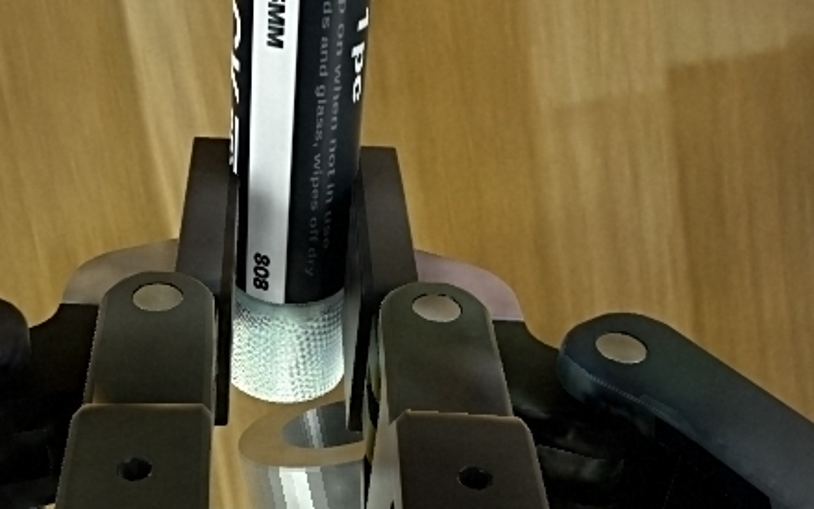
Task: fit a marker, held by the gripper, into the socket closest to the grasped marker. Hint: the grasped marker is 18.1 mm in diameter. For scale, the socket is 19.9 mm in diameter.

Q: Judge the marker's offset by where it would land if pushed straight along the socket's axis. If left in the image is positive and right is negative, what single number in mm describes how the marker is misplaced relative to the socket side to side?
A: +7.0 mm
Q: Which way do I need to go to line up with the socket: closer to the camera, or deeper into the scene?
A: Deeper into the scene.
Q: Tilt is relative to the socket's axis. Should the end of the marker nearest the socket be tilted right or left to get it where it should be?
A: right
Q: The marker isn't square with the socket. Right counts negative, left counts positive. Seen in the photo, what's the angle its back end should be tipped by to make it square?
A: 13°
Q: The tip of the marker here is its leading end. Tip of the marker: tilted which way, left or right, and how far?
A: 13° to the left
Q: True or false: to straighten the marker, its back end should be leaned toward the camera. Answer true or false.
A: false
